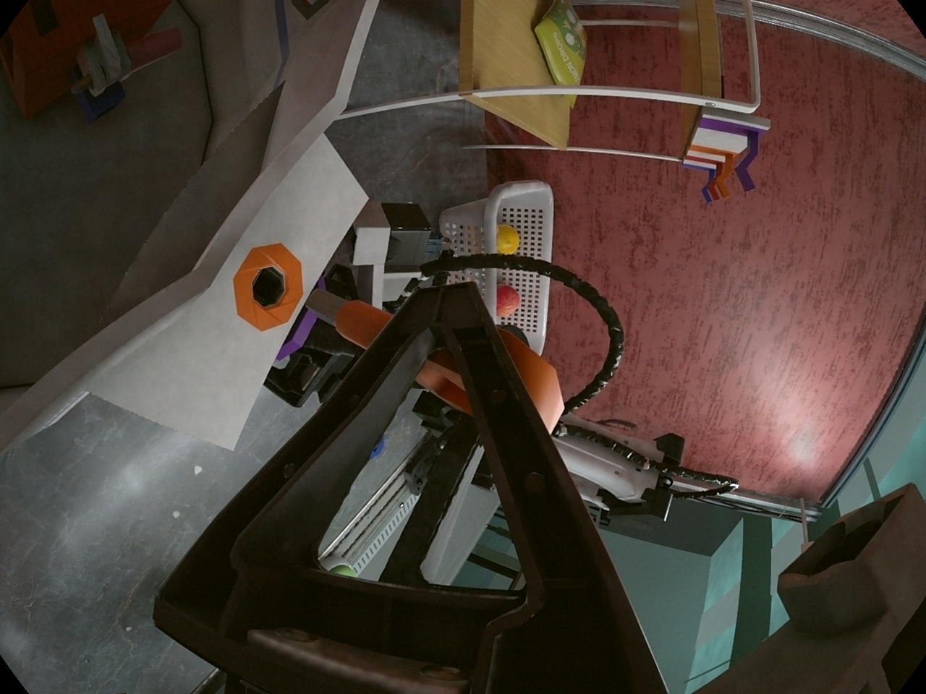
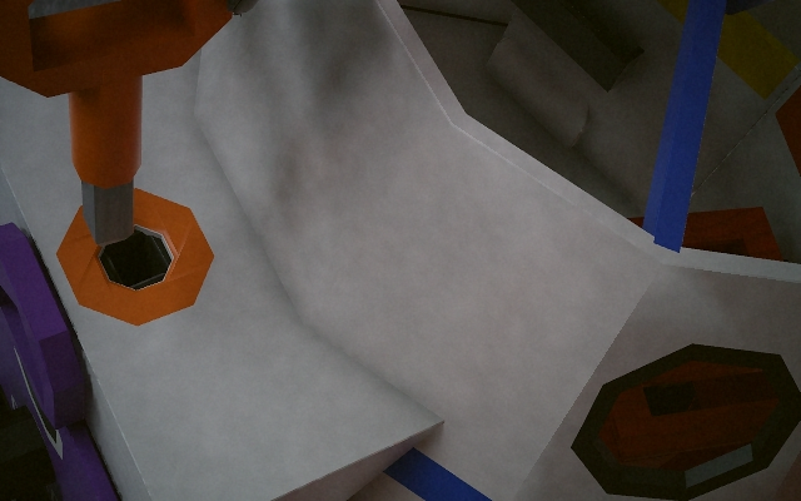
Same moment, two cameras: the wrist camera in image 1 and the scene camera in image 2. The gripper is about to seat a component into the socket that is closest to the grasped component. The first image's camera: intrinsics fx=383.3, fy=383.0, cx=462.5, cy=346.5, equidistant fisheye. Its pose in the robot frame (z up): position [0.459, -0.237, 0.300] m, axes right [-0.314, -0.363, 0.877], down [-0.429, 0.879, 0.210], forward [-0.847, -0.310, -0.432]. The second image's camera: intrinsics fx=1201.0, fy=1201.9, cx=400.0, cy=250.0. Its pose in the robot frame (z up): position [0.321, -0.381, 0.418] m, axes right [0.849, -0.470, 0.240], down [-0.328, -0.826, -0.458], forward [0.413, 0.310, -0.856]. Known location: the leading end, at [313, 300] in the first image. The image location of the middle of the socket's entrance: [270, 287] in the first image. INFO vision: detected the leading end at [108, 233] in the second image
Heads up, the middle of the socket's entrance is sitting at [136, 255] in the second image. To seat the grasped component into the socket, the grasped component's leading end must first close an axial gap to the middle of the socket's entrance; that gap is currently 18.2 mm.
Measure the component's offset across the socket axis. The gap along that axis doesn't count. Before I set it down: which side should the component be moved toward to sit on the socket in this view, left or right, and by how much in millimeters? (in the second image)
Right, 6.3 millimeters
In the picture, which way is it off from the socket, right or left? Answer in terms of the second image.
left
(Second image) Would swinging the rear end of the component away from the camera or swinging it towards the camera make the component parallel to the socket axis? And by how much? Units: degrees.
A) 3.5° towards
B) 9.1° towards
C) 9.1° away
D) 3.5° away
B
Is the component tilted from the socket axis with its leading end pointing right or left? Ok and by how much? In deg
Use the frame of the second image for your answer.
Right, 3.3°
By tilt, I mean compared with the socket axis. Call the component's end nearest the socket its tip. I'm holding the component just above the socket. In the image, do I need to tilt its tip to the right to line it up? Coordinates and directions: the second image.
No
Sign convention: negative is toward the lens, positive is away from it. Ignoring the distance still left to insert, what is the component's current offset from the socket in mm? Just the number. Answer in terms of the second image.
-4.9
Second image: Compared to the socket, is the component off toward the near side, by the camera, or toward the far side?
Toward the near side, 4.9 mm.
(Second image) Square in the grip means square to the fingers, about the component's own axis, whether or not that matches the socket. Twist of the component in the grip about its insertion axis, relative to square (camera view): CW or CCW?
CCW
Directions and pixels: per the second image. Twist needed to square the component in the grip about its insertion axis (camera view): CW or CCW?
CW
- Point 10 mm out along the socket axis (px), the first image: [285, 289]
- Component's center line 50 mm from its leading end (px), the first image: [412, 348]
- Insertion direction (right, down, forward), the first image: [-0.88, -0.21, 0.43]
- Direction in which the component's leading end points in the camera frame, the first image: [-0.80, -0.34, 0.50]
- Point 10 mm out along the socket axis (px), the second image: [138, 234]
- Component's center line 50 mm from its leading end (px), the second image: [104, 59]
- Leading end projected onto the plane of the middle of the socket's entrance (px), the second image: [105, 272]
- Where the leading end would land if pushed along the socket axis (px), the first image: [284, 294]
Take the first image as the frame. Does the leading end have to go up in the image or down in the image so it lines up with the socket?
Up
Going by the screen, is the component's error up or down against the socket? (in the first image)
The error is down on the screen.
